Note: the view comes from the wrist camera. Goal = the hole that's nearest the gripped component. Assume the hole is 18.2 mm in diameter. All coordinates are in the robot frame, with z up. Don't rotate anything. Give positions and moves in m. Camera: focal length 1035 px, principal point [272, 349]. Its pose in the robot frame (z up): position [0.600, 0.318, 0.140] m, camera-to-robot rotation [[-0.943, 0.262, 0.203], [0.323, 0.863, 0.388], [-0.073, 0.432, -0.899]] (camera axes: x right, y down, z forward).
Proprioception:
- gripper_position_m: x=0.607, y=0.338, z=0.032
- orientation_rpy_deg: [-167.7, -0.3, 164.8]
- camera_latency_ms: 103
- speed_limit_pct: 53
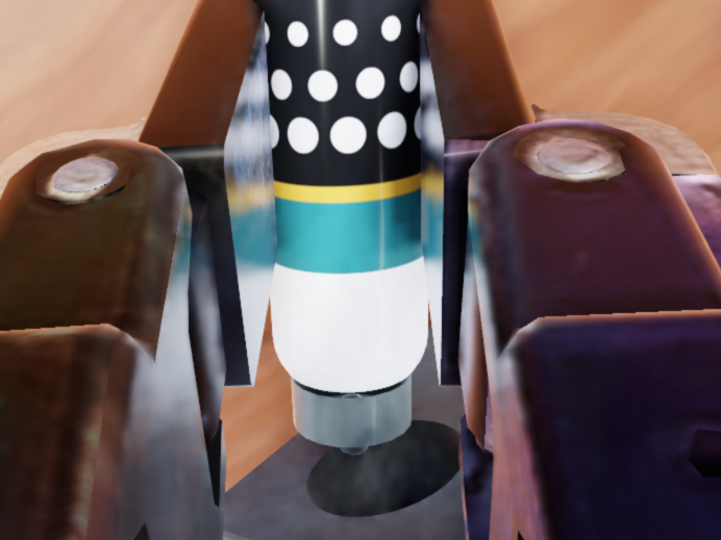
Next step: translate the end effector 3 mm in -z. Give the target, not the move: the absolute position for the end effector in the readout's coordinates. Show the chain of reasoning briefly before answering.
Now at x=0.607, y=0.338, z=0.032
Move by x=0.000, y=0.000, z=-0.003
x: 0.607 + 0.000 = 0.607
y: 0.338 + 0.000 = 0.338
z: 0.032 - 0.003 = 0.029
Final answer: x=0.607, y=0.338, z=0.029

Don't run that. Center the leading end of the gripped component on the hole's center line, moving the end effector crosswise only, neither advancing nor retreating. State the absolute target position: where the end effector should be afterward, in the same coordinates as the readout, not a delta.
x=0.604, y=0.338, z=0.034

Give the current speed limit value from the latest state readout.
53%
